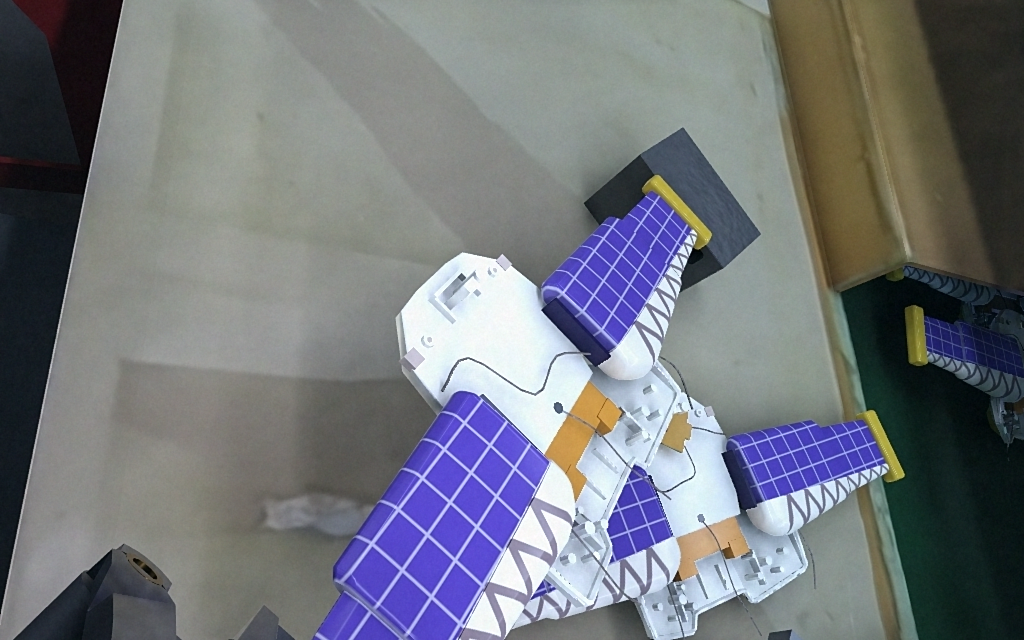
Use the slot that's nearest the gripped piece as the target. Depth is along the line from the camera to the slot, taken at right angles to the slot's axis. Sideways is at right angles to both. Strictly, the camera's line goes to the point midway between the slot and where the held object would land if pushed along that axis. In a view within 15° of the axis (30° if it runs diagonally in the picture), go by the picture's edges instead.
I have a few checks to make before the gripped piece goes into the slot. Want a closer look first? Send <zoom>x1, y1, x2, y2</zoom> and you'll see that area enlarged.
<zoom>440, 70, 810, 440</zoom>
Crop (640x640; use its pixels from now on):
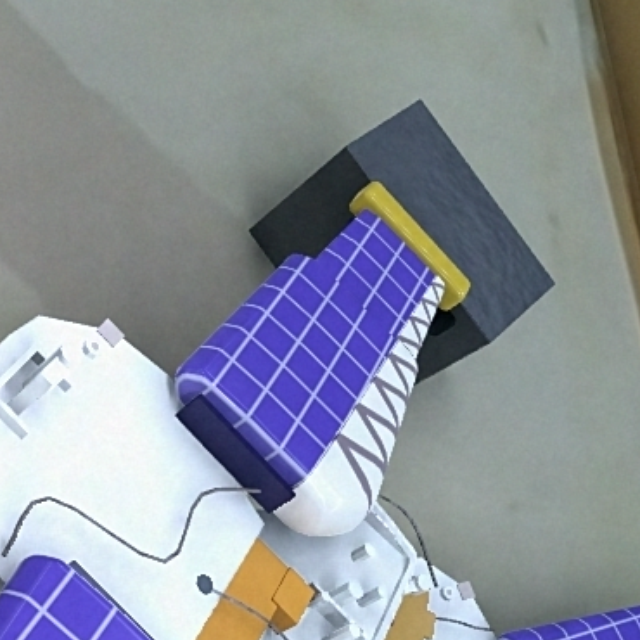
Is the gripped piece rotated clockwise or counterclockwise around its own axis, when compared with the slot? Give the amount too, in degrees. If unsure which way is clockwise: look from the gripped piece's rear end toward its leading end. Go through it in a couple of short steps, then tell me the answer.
Across its leading end, its midline runs from [366, 185] to [462, 291]
Matched to the slot, that would run from [367, 185] to [462, 291]
So it's rolled about 1° counterclockwise
Final answer: counterclockwise, 1°
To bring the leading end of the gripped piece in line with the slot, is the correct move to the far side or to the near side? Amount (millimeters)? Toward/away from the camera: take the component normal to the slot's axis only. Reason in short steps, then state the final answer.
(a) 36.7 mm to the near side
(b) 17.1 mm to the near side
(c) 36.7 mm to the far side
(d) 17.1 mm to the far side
Leading end at [415, 238], slot at [401, 271]
Gap along the axis ≈ 7.5 mm
Pushed straight in, it lands at [428, 228]
Its miss has a component of 47.8 px to the near side
Scale that way ≈ 2.79 px/mm
Offset = 47.8 / 2.79 = 17.1 mm
Final answer: d
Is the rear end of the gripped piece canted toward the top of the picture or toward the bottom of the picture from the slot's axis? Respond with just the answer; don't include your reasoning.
down
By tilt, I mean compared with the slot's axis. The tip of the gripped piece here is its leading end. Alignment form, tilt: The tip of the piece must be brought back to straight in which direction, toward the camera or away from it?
The tip must be brought back 12° toward the camera.
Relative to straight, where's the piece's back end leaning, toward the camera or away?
It's leaning toward the camera.
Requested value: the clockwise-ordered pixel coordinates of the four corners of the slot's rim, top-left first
[345, 220], [370, 201], [459, 323], [432, 338]
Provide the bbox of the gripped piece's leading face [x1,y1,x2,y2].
[356, 176, 474, 298]
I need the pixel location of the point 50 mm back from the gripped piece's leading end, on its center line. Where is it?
[362, 322]
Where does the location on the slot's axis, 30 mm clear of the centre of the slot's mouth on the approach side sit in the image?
[345, 315]
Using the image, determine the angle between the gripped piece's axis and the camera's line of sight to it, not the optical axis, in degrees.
28°
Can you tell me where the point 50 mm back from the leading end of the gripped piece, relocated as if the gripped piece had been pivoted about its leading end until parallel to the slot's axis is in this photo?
[313, 315]
